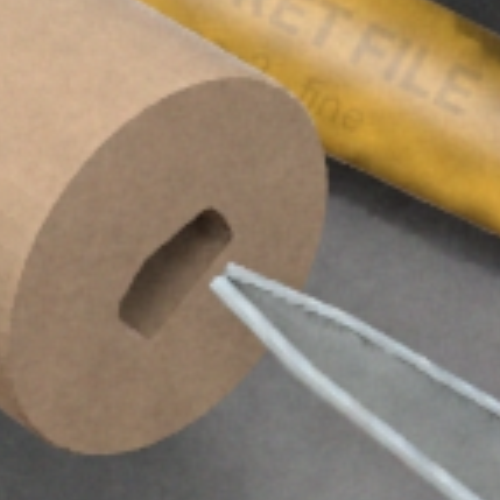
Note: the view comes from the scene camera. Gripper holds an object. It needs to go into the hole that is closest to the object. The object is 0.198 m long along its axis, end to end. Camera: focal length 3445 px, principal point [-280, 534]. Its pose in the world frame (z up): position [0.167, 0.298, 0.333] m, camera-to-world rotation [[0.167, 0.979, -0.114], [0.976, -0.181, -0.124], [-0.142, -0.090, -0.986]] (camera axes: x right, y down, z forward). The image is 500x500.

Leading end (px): [220, 276]
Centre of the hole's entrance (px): [171, 270]
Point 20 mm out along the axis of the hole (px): [343, 383]
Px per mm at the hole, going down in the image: 12.6
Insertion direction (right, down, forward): [-0.57, -0.48, 0.66]
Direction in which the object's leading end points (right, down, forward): [-0.61, -0.52, 0.59]

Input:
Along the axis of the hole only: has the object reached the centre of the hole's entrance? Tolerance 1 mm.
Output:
No
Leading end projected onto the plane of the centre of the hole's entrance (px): [147, 229]
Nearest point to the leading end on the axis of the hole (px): [244, 318]

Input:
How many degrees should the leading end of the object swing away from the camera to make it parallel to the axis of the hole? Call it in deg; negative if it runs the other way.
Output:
5

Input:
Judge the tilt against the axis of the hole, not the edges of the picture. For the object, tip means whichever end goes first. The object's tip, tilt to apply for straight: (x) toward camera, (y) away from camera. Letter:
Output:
y

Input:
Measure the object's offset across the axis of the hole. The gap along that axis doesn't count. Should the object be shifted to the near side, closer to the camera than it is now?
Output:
No

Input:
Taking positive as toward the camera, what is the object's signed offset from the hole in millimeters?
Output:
+5.5 mm

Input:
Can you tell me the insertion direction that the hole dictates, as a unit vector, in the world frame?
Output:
[-0.65, -0.55, -0.53]

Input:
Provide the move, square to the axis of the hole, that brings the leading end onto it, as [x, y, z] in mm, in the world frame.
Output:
[2.8, 1.3, -4.8]
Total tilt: 5 degrees
